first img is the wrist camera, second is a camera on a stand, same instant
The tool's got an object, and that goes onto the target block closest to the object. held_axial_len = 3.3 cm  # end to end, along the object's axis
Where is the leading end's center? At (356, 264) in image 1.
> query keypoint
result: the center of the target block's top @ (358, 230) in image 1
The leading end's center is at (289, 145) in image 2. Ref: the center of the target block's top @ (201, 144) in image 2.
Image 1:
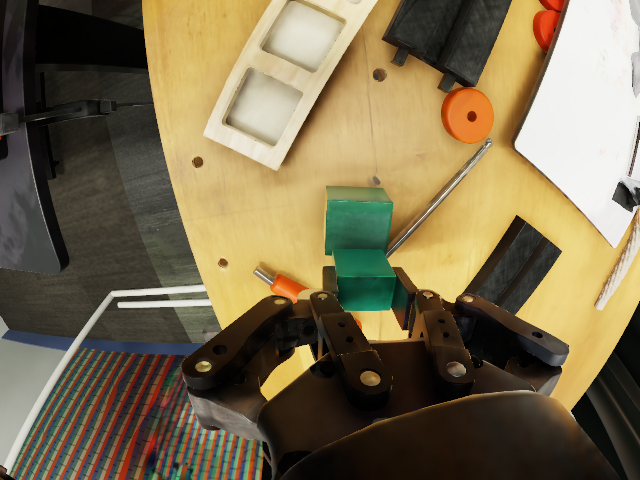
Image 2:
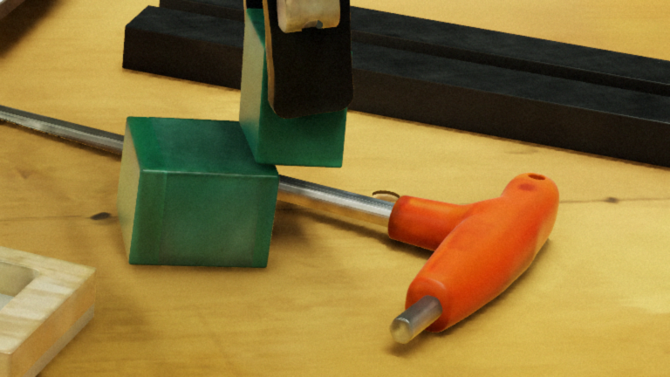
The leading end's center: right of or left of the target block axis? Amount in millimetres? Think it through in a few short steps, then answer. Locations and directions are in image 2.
Leading end at (289, 145), target block at (201, 144)
Gap along the axis ≈ 0.4 mm
Pushed straight on, it lands at (288, 146)
Its miss has a component of 87.0 px right
Scale that way ≈ 3.7 px/mm
Offset = 87.0 / 3.7 = 23.5 mm
=> 23.5 mm right
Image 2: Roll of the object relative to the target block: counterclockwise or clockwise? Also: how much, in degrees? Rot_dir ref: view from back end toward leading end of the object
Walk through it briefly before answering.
Across its leading end, its midline runs from (246, 143) to (331, 146)
Matched to the target block, that would run from (246, 143) to (331, 147)
So it's rolled about 1° counterclockwise
=> 1° counterclockwise
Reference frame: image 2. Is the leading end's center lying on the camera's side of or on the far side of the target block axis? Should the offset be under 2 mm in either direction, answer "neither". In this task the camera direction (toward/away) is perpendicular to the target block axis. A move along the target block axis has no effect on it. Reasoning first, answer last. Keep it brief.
Image 2: leading end at (289, 145), target block at (201, 144)
Image 1: leading end at (356, 264), target block at (358, 230)
Let g be the gap along the axis, d the offset away from image 2's camera, and s the offset to the right in image 2
s ≈ 23.5 mm
In image 2 it looks 2.0 mm out along the axis: 0.93 g + 0.36 d - 0.01 s = 2.0
In image 1 it looks -7.7 mm across the axis (right is positive): 0.86 d - 0.51 s = -7.7
Solving: g = 0.5 mm, d = 5.0 mm
=> far side
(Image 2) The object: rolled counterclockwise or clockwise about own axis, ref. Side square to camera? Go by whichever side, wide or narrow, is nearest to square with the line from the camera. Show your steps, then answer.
Across its leading end, its midline runs from (246, 143) to (331, 146)
Square to the camera, that would run from (246, 139) to (331, 150)
So it's rolled about 12° counterclockwise
=> counterclockwise
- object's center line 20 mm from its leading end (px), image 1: (359, 282)
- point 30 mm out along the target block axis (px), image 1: (365, 254)
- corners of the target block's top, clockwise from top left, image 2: (125, 114), (259, 119), (281, 175), (140, 170)
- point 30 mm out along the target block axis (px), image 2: (211, 38)
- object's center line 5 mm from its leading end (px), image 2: (291, 127)
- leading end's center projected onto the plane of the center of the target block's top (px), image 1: (356, 264)
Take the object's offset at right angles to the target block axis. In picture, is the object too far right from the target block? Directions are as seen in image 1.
No
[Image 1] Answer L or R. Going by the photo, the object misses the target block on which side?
L
